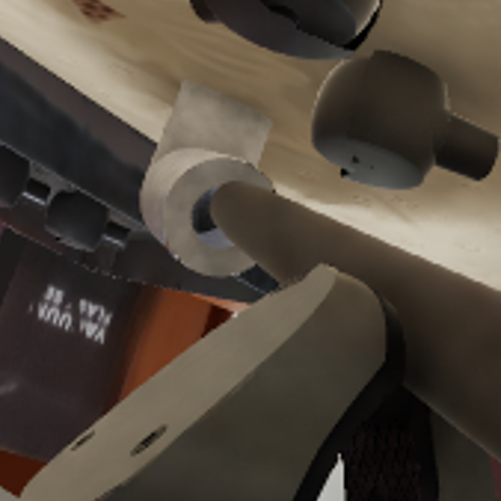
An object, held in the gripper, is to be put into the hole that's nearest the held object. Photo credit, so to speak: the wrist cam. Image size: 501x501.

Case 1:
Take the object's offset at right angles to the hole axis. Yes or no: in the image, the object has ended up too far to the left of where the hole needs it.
Yes
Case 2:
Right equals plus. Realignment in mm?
3.4 mm
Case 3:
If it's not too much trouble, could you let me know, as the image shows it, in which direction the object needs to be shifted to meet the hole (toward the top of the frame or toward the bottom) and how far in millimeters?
Toward the bottom of the frame, 6.3 mm
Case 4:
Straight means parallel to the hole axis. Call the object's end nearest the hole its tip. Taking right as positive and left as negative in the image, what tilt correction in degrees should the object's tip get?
-3°
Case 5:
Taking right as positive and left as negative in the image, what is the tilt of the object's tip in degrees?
3°
